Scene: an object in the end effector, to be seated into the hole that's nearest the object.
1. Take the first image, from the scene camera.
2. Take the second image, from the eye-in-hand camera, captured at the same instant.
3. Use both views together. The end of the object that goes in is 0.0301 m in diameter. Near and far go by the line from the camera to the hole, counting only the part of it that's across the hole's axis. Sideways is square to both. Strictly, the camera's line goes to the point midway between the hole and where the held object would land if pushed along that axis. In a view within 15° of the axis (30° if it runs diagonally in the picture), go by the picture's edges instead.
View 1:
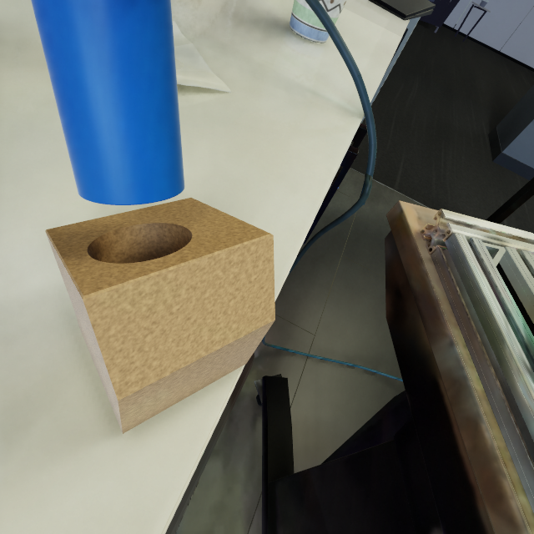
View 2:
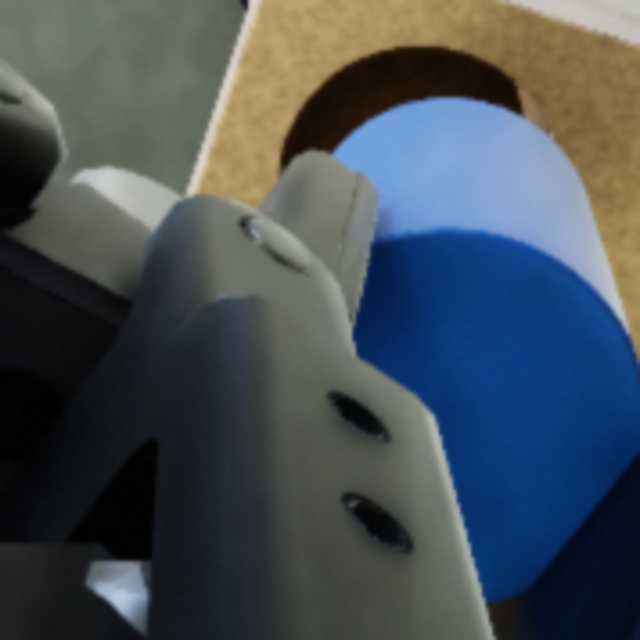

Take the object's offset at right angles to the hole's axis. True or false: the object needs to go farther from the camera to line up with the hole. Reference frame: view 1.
False
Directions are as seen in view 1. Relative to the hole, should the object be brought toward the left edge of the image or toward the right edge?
It should be brought toward the left edge.
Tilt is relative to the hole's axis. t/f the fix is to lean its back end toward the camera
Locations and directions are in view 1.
false
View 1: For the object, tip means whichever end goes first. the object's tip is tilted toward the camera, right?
no
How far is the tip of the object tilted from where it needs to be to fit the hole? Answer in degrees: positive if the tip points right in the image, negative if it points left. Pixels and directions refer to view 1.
-3°
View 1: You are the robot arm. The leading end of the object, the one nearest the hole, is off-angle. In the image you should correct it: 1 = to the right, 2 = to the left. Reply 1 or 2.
1
